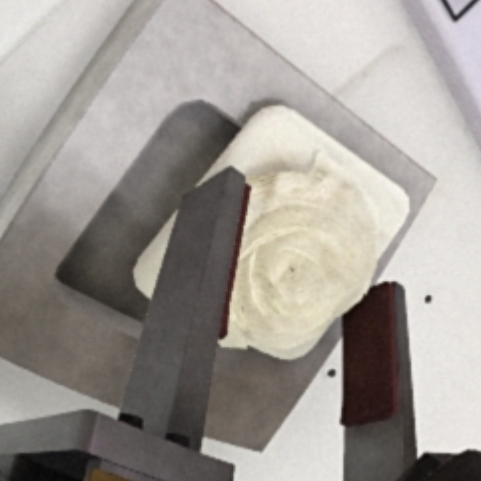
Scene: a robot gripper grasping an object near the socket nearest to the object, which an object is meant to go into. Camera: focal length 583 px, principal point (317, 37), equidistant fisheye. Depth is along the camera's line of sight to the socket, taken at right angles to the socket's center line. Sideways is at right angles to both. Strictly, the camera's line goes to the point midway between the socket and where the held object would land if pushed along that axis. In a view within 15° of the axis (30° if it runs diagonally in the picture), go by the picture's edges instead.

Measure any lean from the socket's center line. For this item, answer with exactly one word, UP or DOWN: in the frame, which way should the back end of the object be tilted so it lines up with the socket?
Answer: UP
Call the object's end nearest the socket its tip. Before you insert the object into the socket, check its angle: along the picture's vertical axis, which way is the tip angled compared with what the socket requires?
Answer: Up
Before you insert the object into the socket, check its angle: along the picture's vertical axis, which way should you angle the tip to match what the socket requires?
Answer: Down
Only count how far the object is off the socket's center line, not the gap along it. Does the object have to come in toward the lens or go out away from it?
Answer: in
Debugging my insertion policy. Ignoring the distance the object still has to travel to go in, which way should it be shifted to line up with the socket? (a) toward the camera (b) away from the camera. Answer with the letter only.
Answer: a
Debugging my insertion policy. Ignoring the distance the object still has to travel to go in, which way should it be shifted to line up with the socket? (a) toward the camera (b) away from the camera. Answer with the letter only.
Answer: a
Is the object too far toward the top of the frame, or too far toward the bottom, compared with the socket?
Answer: Too far toward the top
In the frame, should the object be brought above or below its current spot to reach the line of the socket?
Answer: Below
